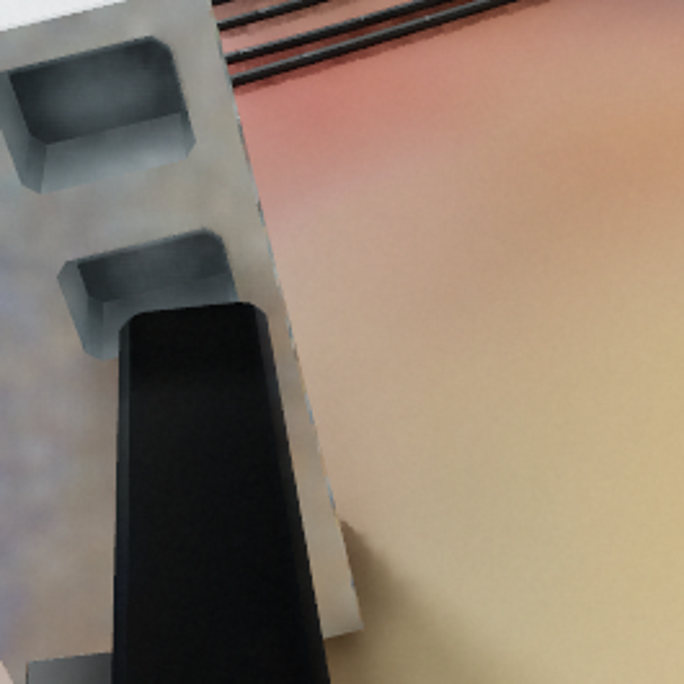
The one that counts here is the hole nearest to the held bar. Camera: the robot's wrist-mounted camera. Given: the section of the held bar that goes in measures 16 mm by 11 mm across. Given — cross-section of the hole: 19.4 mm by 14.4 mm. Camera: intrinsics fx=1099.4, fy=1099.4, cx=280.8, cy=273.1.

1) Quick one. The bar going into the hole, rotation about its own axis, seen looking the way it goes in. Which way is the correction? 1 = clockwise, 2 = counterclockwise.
2

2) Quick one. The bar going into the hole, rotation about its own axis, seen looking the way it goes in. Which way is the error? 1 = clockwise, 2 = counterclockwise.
1

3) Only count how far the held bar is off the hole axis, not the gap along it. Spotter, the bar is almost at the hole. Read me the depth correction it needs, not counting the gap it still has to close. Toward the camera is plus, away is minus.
+2 mm

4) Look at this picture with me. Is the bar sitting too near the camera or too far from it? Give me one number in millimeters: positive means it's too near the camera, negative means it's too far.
-2 mm

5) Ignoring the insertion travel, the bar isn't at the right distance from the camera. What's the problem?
It's too far from the camera.

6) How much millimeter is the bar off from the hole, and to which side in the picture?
5 mm to the right

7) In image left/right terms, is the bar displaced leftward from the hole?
No

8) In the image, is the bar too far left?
No
